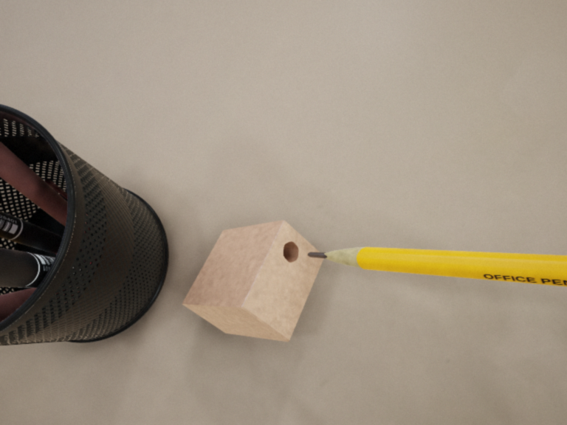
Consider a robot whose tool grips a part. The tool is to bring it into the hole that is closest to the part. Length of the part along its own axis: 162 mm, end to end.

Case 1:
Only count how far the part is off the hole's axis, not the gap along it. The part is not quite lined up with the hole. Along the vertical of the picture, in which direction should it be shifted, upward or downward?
Upward
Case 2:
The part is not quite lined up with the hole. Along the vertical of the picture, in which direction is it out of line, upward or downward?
Downward
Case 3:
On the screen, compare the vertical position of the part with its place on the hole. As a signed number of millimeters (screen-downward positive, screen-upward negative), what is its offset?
+1 mm
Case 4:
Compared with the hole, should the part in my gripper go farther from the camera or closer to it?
It should go closer to the camera.
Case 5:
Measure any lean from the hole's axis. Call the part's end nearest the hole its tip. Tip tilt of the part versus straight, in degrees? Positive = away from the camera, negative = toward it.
-2°
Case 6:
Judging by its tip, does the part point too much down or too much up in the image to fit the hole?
up
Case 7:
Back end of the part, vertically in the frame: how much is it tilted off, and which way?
6°, down
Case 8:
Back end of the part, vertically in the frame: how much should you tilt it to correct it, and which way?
6°, up
